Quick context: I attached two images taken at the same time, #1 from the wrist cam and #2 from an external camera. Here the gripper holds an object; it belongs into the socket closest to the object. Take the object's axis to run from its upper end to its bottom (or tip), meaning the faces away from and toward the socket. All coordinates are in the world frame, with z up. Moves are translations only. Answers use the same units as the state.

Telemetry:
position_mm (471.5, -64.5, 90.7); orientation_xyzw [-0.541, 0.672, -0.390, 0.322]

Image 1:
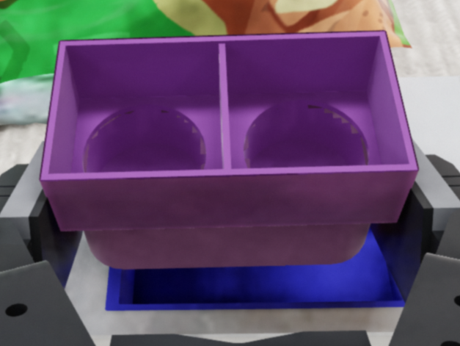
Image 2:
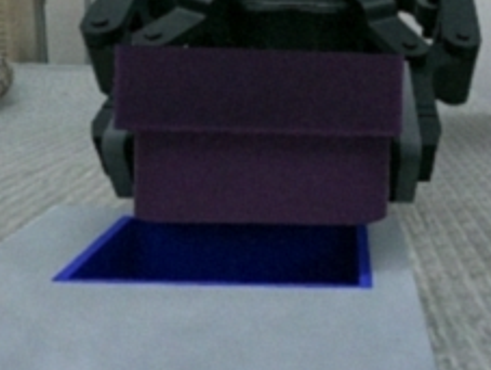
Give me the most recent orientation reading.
[-0.541, 0.672, -0.390, 0.322]
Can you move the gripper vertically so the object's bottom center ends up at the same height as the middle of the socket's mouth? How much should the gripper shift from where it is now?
(0.0, 0.0, -11.5)
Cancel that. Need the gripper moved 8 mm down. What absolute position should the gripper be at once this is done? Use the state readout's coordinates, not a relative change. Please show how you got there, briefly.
Now at (471.5, -64.5, 90.7)
Move by (0.0, 0.0, -8.0)
x: 471.5 + 0.0 = 471.5
y: -64.5 + 0.0 = -64.5
z: 90.7 - 8.0 = 82.7
Answer: (471.5, -64.5, 82.7)
